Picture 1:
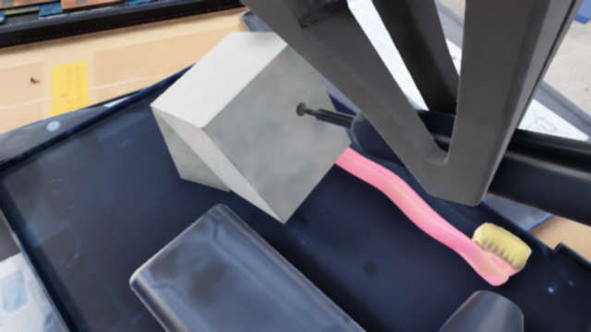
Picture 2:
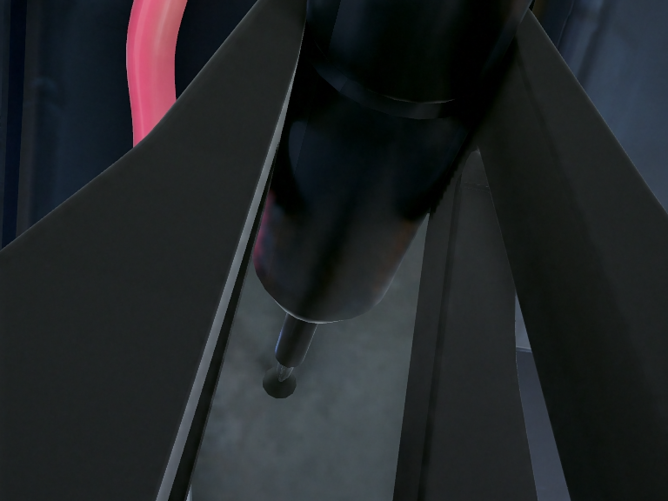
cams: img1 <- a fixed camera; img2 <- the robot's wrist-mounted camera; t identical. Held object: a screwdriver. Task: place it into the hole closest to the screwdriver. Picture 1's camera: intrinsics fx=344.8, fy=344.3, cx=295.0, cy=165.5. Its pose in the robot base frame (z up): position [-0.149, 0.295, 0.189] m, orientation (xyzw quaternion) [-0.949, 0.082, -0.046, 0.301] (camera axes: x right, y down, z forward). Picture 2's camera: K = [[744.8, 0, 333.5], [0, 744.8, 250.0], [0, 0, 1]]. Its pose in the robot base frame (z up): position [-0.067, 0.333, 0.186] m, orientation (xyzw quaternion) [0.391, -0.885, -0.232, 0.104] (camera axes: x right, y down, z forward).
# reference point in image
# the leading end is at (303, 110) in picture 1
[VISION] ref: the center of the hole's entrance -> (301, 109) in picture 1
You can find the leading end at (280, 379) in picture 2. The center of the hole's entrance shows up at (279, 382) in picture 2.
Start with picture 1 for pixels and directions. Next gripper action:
It's lined up and straight, so guide it straight in.
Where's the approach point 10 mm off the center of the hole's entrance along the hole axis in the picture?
(317, 113)
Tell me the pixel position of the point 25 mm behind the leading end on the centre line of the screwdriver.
(348, 121)
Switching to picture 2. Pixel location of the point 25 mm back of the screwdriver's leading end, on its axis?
(306, 307)
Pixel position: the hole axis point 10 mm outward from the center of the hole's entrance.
(288, 357)
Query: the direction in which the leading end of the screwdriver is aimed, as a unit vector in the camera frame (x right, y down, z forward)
[-0.21, 0.56, 0.80]
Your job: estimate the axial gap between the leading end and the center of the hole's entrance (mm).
1
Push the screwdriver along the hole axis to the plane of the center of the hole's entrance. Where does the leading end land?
(279, 382)
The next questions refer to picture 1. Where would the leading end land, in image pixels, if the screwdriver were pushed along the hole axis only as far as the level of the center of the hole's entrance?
(301, 109)
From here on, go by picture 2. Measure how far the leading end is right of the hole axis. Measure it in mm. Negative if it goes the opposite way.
0
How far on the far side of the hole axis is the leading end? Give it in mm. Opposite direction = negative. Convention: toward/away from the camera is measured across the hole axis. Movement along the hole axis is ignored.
0
